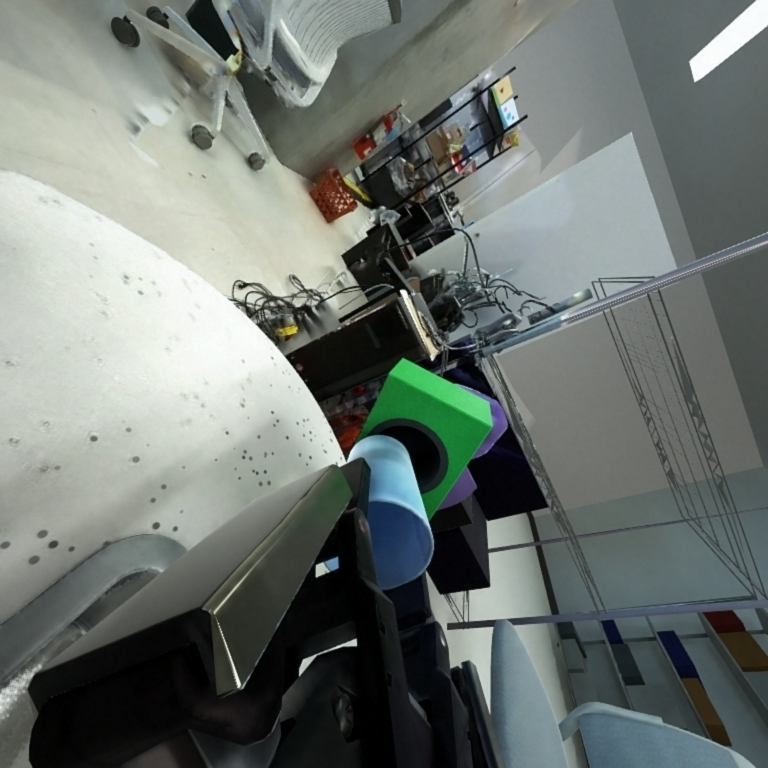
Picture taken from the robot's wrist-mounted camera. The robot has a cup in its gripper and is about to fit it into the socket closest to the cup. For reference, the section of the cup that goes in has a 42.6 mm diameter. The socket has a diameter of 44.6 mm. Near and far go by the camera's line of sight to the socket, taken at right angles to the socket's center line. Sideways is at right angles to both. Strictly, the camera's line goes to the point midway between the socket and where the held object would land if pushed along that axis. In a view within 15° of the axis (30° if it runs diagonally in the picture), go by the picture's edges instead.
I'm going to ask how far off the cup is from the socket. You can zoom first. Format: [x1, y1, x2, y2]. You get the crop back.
[270, 400, 470, 600]
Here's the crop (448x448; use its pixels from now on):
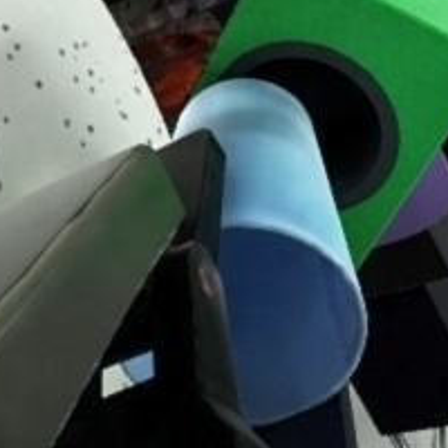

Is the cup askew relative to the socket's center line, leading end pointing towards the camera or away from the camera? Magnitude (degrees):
6 degrees away

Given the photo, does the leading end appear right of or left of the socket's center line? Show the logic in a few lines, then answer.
Leading end at (245, 138), socket at (300, 130)
Gap along the axis ≈ 5.4 mm
Pushed straight in, it lands at (250, 128)
Its miss has a component of 46.7 px left
Scale that way ≈ 3.58 px/mm
Offset = 46.7 / 3.58 = 13.0 mm
So: Left

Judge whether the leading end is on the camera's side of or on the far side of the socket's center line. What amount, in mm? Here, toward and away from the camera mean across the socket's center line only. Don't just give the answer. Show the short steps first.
Leading end at (245, 138), socket at (300, 130)
Gap along the axis ≈ 5.4 mm
Pushed straight in, it lands at (250, 128)
Its miss has a component of 20.5 px away from the camera
Scale that way ≈ 3.02 px/mm
Offset = 20.5 / 3.02 = 6.8 mm
So: 6.8 mm to the far side

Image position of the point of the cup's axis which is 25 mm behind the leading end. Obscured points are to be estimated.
(242, 194)

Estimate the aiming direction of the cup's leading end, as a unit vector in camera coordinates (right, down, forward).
[0.01, -0.30, 0.95]

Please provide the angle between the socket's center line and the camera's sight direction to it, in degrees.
33

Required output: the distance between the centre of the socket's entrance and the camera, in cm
19.9 cm

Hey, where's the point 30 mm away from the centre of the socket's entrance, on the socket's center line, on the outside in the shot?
(275, 195)

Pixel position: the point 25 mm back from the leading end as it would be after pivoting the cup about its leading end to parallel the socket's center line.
(216, 192)
